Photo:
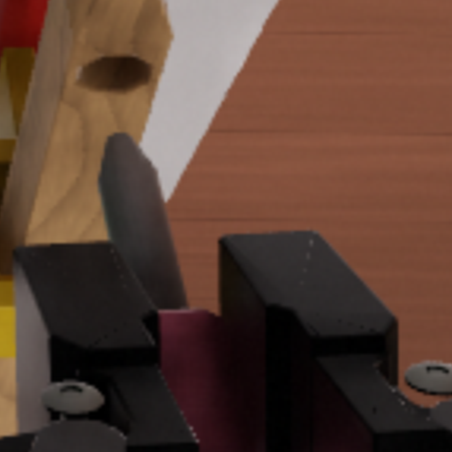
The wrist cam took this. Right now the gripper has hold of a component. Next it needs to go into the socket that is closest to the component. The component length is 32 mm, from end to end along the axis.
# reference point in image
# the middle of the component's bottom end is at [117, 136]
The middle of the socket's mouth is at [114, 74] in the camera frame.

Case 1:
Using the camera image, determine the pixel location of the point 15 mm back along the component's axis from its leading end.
[153, 296]

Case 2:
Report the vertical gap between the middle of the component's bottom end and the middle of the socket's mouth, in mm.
6.6

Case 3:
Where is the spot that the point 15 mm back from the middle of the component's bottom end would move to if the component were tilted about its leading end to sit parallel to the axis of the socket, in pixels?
[147, 299]

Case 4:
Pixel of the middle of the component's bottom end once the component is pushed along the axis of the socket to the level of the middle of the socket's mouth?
[105, 69]

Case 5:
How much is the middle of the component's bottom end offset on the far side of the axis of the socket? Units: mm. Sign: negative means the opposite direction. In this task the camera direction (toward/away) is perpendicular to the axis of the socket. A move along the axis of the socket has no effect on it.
-1.1

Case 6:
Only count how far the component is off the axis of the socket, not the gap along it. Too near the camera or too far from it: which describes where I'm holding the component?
Too near the camera.

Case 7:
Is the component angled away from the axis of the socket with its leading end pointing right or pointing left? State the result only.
left

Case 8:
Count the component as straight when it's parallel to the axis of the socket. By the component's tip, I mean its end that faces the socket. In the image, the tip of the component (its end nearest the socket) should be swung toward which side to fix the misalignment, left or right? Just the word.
right
